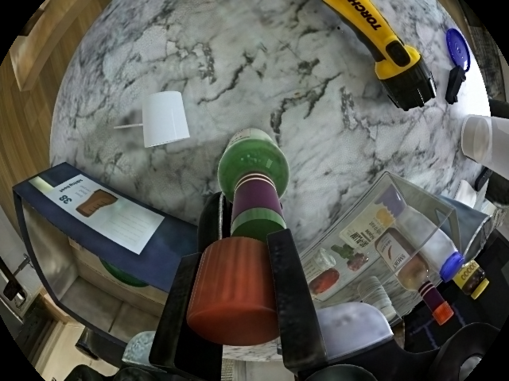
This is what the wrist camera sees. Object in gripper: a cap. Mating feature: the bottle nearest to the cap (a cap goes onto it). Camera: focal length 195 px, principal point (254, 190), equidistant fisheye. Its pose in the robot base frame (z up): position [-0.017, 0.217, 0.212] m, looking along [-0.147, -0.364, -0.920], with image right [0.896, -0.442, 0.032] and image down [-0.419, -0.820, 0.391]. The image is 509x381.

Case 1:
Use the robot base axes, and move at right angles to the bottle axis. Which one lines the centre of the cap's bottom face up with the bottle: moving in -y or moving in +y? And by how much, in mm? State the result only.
-y, 2.4 mm
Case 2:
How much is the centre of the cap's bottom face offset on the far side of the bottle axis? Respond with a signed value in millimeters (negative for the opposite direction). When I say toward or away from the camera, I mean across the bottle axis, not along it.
0.5
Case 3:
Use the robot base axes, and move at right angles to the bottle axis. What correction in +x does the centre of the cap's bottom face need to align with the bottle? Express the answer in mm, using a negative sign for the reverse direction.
6.1
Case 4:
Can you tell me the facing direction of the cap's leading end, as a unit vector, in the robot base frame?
[0.02, 0.01, -1.00]
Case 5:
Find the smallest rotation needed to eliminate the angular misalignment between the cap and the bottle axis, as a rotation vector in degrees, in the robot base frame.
[-1, 1, 0]
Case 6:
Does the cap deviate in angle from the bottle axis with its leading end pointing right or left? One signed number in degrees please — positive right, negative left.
1
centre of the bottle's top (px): (259, 244)
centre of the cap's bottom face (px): (240, 266)
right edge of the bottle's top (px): (289, 242)
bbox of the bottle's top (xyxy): [230, 219, 289, 265]
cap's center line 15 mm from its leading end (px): (237, 308)
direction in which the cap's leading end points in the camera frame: [-0.02, -0.41, 0.91]
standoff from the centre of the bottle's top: 10.2 mm
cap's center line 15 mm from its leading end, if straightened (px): (238, 307)
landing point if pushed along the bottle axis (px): (240, 245)
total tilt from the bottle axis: 2 degrees
